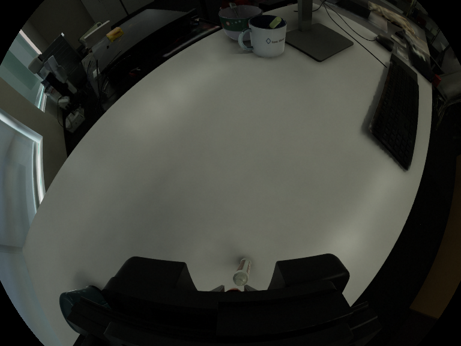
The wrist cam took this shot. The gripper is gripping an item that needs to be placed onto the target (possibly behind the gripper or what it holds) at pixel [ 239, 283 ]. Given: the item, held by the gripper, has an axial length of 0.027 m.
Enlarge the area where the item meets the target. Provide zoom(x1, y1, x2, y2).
zoom(180, 246, 280, 346)
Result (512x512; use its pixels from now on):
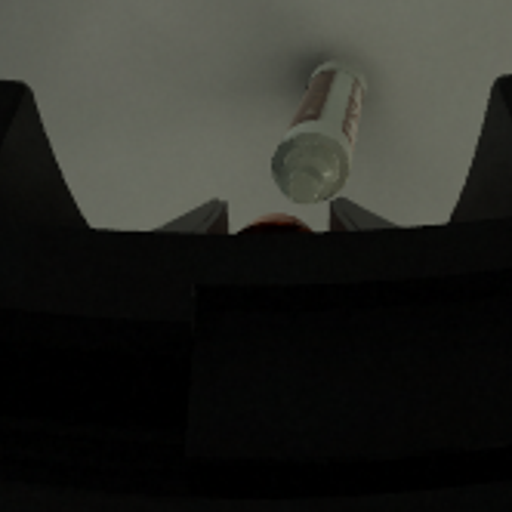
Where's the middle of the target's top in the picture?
(303, 189)
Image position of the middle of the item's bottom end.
(278, 250)
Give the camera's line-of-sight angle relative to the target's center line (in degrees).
19 deg
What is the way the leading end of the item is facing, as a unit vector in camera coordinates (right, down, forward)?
[0.08, 0.46, 0.88]
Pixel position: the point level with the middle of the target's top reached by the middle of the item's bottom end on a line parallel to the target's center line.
(289, 210)
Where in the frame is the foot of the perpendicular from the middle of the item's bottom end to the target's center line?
(294, 226)
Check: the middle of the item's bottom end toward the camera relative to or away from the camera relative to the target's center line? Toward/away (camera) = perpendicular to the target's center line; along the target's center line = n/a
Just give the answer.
Away
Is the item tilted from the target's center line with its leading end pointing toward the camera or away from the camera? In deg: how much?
Can't tell exactly from this view: somewhere between 18 deg toward and 14 deg away. I'd look again from closer, or from another side.
